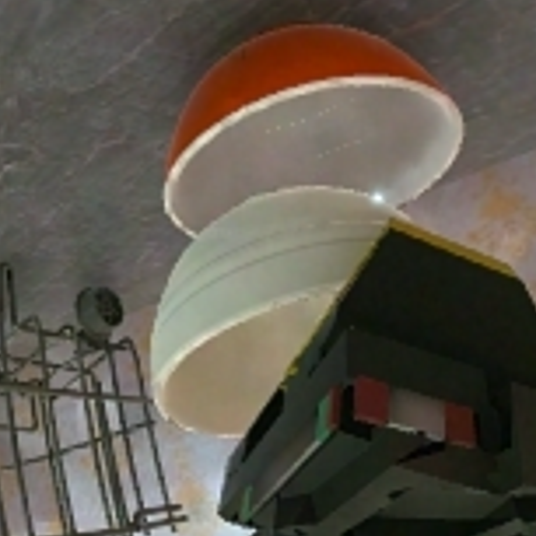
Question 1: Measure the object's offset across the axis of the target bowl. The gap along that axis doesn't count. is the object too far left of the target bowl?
yes
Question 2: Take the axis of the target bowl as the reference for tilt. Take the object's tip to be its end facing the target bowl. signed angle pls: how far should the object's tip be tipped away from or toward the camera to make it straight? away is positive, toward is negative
-11°
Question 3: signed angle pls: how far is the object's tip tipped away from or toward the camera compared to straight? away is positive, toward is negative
+11°
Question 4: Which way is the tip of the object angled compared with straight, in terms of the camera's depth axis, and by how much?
Away from the camera, 11°
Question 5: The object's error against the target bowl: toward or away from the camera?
Away
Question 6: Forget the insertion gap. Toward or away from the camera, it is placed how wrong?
Too far away from the camera
